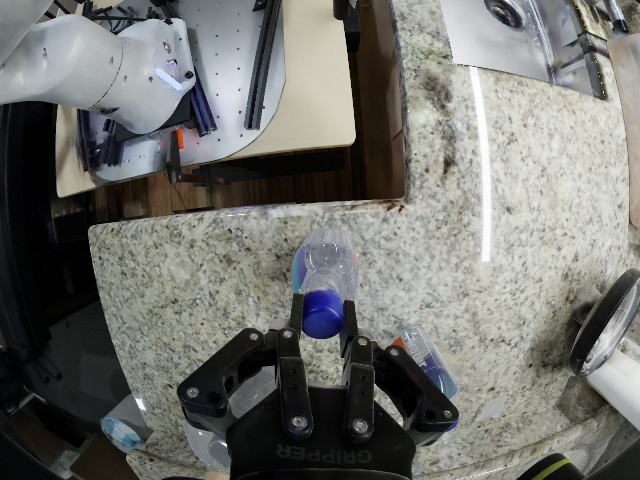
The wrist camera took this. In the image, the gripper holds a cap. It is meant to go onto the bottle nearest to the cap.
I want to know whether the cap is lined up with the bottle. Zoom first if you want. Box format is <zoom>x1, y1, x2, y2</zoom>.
<zoom>270, 260, 370, 360</zoom>
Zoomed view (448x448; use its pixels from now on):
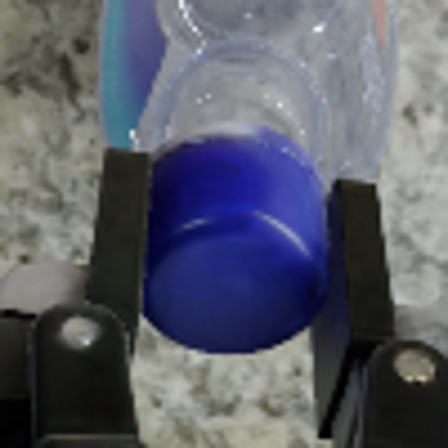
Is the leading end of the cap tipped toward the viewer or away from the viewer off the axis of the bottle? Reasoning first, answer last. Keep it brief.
Leading end at (230, 198)
20 mm back along its center line: (230, 279)
If it were straight, that would be at (222, 249)
The difference has a component of 31.0 px away from the viewer
At about 6.04 px/mm, that's 31.0 / 6.04 = 5.1 mm
Its tail end leans asin(5.1 / 20) = 15° that way, so its leading end points toward the viewer
Answer: Toward
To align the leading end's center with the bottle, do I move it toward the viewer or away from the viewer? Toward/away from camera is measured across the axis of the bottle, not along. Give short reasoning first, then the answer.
Leading end at (230, 198), bottle at (235, 158)
Gap along the axis ≈ 12.7 mm
Pushed straight on, it lands at (233, 170)
Its miss has a component of 11.8 px away from the viewer
Scale that way ≈ 5.43 px/mm
Offset = 11.8 / 5.43 = 2.2 mm
Answer: Toward
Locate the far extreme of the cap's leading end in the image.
(218, 269)
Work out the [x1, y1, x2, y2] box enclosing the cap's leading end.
[135, 120, 325, 269]
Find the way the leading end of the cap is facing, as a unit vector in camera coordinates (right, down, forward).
[0.00, -0.42, 0.91]
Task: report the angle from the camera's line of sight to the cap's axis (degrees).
38
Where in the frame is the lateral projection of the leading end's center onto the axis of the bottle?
(231, 186)
